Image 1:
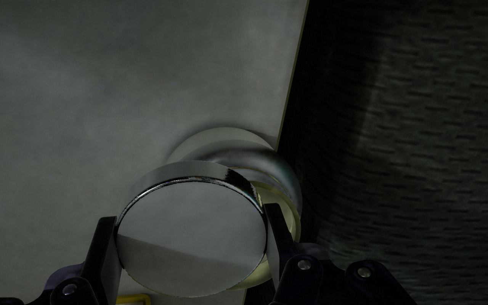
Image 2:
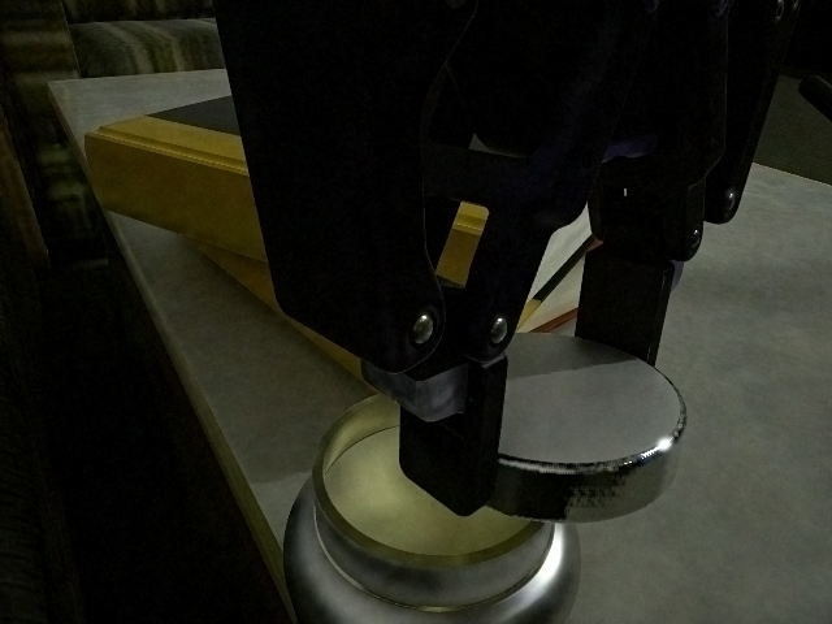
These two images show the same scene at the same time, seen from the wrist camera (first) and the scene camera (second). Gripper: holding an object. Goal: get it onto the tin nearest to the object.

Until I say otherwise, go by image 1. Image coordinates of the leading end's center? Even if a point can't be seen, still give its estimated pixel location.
[192, 223]
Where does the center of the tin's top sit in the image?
[240, 239]
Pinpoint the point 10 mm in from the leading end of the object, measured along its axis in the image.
[193, 238]
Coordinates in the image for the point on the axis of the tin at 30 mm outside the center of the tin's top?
[253, 281]
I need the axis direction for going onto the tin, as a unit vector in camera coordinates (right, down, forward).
[-0.19, -0.37, 0.91]
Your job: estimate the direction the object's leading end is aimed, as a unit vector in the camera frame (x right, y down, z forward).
[-0.12, -0.48, 0.87]
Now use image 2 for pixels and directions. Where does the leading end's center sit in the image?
[541, 433]
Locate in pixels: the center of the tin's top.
[435, 458]
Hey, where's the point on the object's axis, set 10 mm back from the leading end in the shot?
[544, 399]
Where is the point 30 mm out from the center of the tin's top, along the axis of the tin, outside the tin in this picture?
[440, 359]
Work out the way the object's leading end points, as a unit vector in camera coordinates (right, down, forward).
[0.01, 0.92, 0.39]
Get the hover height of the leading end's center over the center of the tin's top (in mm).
5.6
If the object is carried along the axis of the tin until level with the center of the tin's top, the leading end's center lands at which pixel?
[538, 450]
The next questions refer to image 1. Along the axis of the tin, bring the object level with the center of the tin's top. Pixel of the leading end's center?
[192, 216]
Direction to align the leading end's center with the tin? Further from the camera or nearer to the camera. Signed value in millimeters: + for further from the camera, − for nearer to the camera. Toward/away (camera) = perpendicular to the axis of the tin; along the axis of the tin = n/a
18.4
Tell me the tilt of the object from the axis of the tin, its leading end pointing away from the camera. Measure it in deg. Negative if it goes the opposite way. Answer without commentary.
-6
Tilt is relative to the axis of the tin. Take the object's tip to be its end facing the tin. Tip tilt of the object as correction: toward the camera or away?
As correction, the tip should be tilted 6° away from the camera.
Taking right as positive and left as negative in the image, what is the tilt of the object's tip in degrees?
5°
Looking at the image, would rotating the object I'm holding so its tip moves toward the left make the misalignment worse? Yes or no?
No
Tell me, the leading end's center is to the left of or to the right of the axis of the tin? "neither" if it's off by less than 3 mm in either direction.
Left
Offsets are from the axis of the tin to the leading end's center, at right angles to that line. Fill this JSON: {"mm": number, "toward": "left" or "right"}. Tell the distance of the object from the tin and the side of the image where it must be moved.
{"mm": 19.2, "toward": "right"}
